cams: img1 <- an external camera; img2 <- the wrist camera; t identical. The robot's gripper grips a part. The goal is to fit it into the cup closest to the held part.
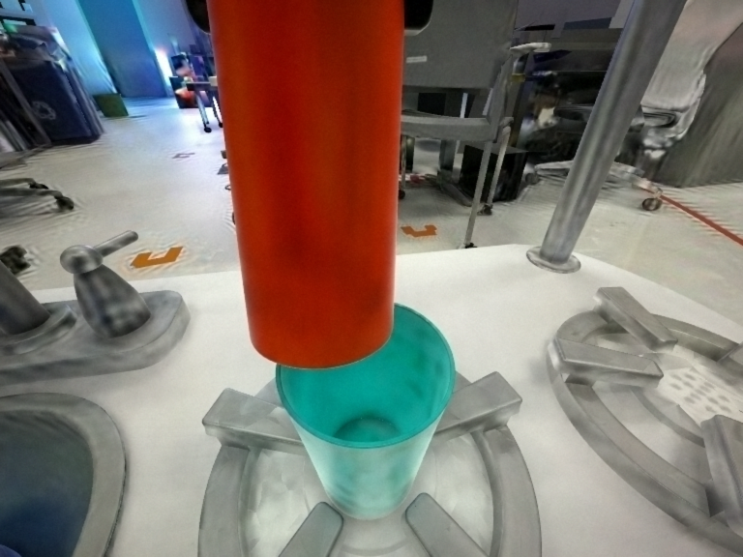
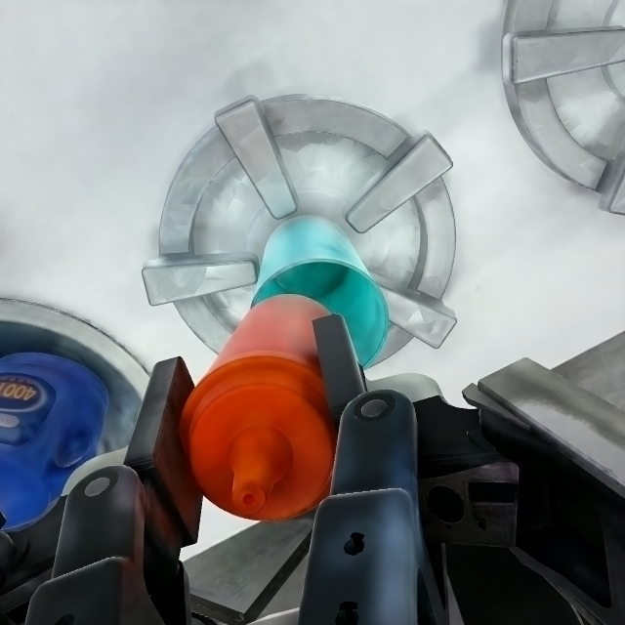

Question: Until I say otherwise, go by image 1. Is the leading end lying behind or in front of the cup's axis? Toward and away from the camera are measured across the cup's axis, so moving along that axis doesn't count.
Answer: behind

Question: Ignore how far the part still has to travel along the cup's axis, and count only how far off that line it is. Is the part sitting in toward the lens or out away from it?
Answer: out

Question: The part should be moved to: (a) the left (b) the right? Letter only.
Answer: b

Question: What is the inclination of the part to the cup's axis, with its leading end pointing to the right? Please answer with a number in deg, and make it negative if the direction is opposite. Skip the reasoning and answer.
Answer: -3

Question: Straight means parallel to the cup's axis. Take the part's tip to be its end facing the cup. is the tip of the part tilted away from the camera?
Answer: no

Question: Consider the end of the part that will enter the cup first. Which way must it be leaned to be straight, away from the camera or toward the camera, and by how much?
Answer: Away from the camera, 15°

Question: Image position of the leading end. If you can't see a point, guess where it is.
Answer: [324, 327]

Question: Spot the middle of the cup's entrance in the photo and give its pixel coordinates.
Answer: [365, 355]

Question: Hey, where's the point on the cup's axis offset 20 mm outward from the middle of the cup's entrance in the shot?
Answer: [365, 300]

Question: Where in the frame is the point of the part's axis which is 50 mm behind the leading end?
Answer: [313, 109]

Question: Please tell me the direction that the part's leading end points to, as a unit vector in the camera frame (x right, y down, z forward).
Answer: [-0.02, 0.93, 0.36]

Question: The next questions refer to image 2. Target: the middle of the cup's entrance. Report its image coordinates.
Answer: [319, 325]

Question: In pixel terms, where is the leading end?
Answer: [289, 346]

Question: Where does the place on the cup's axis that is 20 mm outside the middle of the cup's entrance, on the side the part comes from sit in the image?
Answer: [323, 352]

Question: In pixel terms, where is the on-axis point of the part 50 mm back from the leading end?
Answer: [279, 392]

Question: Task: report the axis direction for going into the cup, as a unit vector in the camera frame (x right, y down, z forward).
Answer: [-0.06, -0.42, 0.91]

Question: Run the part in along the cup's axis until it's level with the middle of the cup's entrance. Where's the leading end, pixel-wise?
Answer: [288, 333]

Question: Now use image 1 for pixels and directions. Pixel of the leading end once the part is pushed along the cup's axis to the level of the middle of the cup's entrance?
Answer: [327, 352]

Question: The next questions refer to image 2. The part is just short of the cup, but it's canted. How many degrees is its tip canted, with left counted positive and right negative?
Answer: -3°
